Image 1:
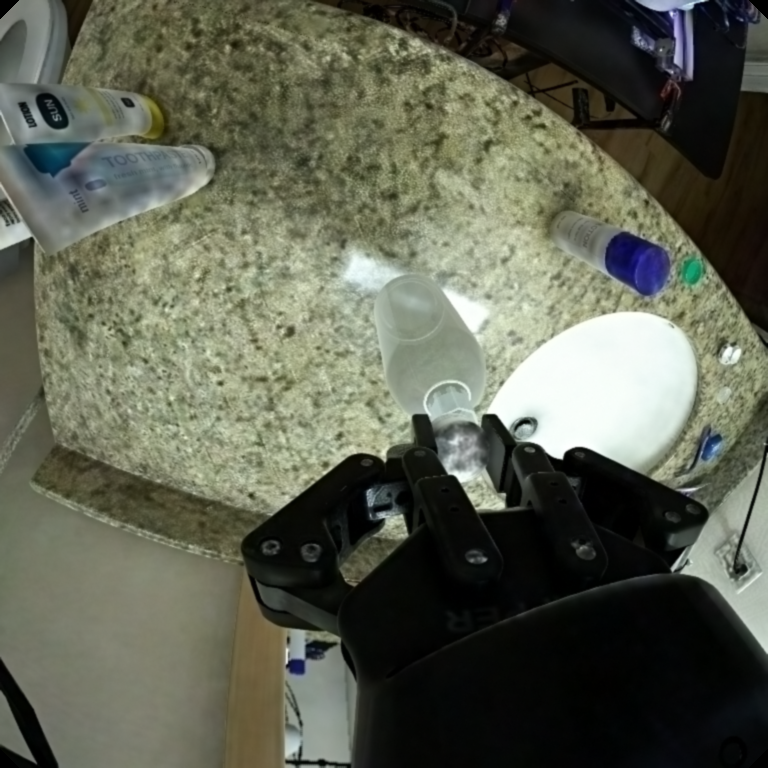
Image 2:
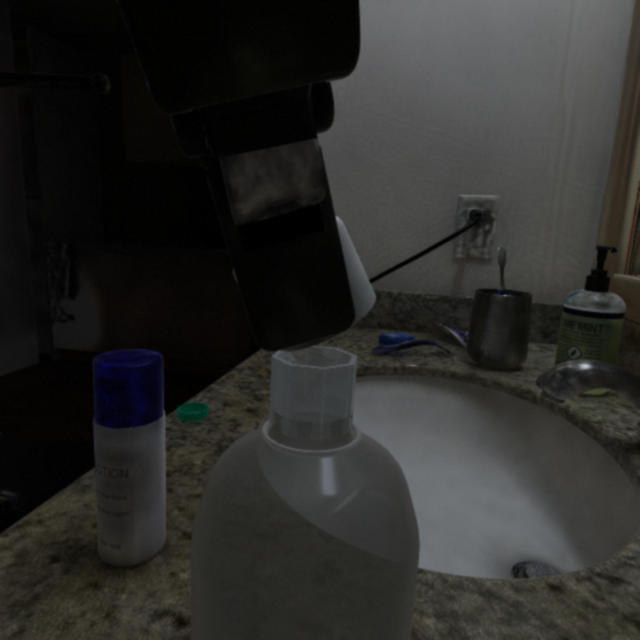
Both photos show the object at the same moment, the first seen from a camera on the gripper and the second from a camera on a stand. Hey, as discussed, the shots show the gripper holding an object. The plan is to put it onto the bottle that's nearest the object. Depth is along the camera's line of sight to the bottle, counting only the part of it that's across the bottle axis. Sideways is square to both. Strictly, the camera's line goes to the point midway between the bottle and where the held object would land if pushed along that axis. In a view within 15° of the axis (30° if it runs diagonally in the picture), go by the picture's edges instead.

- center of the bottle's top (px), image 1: (457,425)
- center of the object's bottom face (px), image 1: (451,441)
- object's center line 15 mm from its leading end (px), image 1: (457,449)
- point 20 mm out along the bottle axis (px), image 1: (467,452)
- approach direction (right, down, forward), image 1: [-0.09, -0.55, 0.83]
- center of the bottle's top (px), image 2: (315,355)
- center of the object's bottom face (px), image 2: (322,317)
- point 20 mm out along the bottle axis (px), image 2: (318,280)
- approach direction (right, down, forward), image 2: [-0.04, 0.98, 0.20]
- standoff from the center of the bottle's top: 11.3 mm
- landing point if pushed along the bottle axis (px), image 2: (321,361)
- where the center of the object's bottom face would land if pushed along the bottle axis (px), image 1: (446,427)
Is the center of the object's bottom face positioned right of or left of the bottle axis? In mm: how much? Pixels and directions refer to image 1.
left, 5.2 mm
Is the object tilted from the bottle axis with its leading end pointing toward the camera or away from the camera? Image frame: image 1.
away
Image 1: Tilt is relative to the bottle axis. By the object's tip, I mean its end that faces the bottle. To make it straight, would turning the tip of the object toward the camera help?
Yes
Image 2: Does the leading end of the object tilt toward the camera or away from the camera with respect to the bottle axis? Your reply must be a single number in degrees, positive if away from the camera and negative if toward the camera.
+11
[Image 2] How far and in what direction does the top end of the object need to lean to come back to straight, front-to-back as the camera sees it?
11° away from the camera
